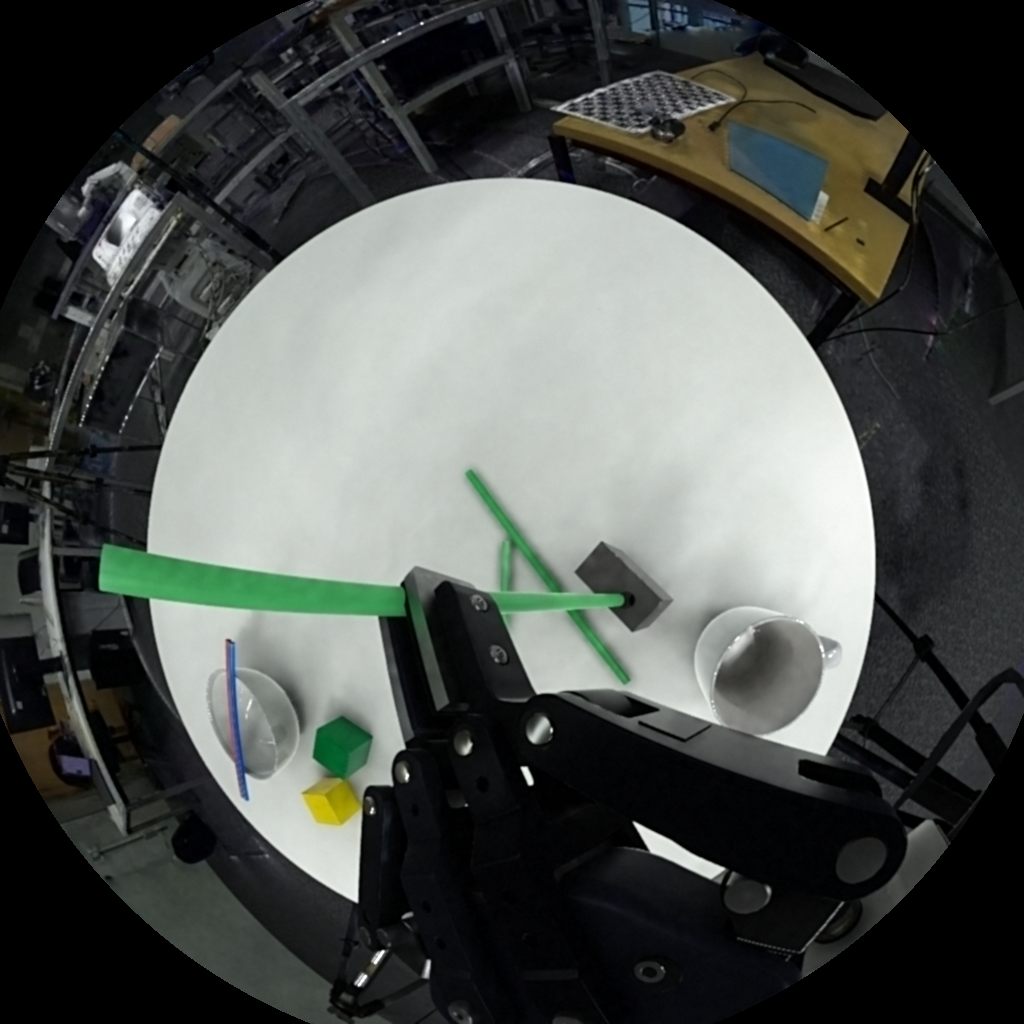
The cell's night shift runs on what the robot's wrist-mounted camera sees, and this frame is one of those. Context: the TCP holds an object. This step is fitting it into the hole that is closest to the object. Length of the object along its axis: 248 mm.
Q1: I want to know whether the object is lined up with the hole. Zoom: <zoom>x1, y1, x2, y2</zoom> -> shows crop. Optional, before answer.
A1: <zoom>540, 550, 640, 650</zoom>
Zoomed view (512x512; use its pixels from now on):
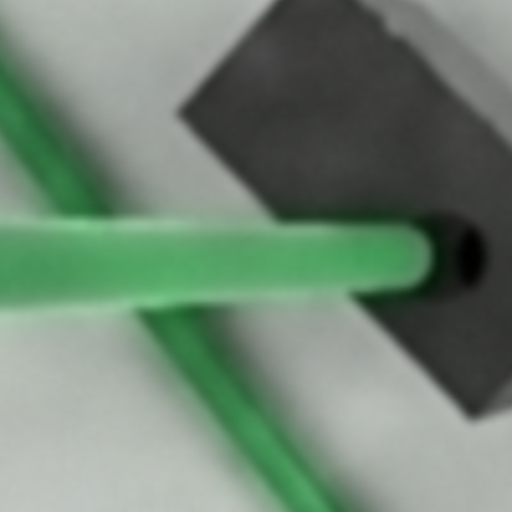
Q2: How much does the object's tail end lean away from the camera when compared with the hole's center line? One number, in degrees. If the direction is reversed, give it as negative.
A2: 1
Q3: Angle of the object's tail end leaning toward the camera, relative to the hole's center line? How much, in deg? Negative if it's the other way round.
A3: -1
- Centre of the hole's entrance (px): [440, 257]
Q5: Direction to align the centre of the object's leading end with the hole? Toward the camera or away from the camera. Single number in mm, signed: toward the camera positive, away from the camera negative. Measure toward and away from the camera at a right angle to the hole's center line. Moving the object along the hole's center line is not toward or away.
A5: 4.1
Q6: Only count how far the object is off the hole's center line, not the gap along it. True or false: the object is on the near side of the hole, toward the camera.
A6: False
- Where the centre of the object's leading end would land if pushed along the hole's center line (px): [410, 257]
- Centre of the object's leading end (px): [401, 257]
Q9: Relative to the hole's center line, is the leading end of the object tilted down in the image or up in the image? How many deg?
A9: Up, 1°
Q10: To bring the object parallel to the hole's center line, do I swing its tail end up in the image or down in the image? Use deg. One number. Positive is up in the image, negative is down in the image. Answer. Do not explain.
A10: 1
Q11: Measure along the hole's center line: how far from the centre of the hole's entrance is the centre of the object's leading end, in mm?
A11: Hard to tell from this far: about 0 to 14 mm. A closer look would help.
